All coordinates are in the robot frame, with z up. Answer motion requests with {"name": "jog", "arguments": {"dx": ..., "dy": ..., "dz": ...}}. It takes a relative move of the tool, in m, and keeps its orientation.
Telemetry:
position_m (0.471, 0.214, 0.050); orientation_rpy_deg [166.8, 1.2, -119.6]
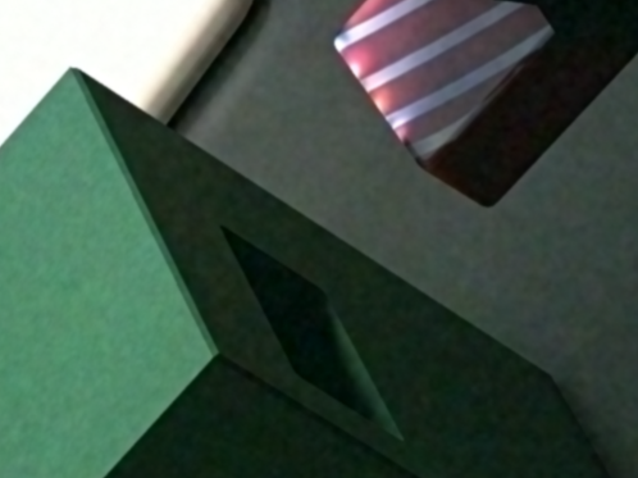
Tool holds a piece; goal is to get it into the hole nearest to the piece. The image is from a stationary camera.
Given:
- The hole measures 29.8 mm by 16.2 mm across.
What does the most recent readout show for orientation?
[166.8, 1.2, -119.6]

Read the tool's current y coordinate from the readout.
0.214 m

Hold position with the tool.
{"name": "jog", "arguments": {"dx": 0.000, "dy": 0.000, "dz": 0.000}}
